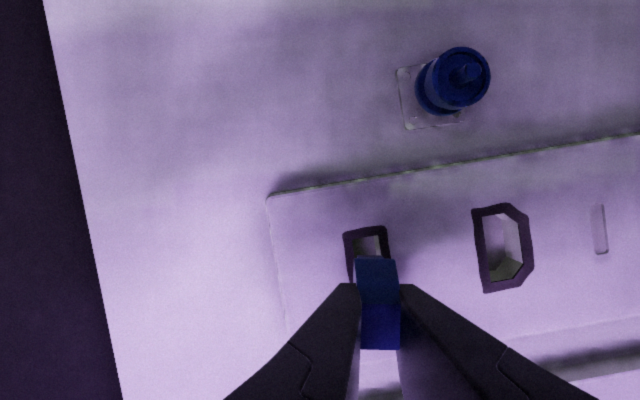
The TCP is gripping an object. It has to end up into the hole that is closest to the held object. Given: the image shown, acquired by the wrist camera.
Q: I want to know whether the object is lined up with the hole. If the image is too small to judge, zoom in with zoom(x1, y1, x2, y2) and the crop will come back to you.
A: zoom(310, 220, 470, 380)
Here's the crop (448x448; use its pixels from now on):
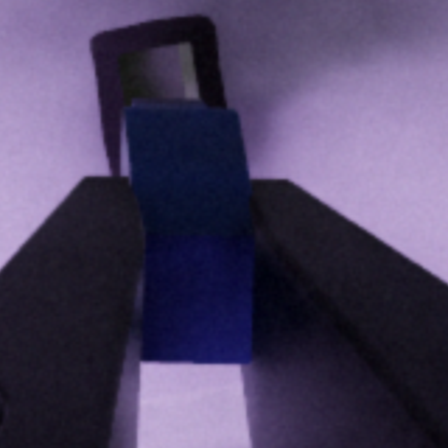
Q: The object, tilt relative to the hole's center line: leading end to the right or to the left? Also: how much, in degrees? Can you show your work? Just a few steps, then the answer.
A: Leading end at (165, 196)
20 mm back along its center line: (188, 271)
If it were straight, that would be at (202, 262)
The difference has a component of 14.4 px to the left
At about 12.78 px/mm, that's 14.4 / 12.78 = 1.1 mm
Its rear end leans asin(1.1 / 20) = 3° that way, so its leading end points to the right
=> right, 3 degrees
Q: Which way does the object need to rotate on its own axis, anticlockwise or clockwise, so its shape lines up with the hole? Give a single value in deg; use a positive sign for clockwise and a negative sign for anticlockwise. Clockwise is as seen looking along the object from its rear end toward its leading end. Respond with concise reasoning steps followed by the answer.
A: Across its leading end, its midline runs from (129, 196) to (201, 197)
Matched to the hole, that would run from (130, 202) to (200, 191)
So it's rolled about 10° clockwise
=> -10
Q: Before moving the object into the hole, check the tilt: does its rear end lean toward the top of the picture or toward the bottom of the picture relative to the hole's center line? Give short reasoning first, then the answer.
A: Leading end at (165, 196)
20 mm back along its center line: (188, 271)
If it were straight, that would be at (202, 262)
The difference has a component of 9.0 px toward the bottom of the picture
At about 12.62 px/mm, that's 9.0 / 12.62 = 0.7 mm
Its rear end leans asin(0.7 / 20) = 2° that way, so its leading end points toward the top of the picture
=> down
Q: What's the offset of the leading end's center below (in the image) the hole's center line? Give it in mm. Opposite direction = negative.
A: 3.6
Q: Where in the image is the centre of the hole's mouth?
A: (169, 146)
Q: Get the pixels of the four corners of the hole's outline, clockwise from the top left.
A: (115, 54), (192, 41), (223, 236), (147, 250)
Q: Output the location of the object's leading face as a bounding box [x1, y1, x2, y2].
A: [127, 98, 203, 294]
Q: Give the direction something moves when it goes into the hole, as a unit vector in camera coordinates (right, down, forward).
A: [-0.04, -0.07, 1.00]
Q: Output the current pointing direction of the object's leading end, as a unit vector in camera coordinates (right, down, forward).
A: [0.01, -0.10, 0.99]
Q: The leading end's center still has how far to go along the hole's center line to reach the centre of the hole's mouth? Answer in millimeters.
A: Hard to tell from nearly end-on: about 0 to 11 mm. A look from the side would settle it.
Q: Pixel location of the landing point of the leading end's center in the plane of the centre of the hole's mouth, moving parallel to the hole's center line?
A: (157, 182)
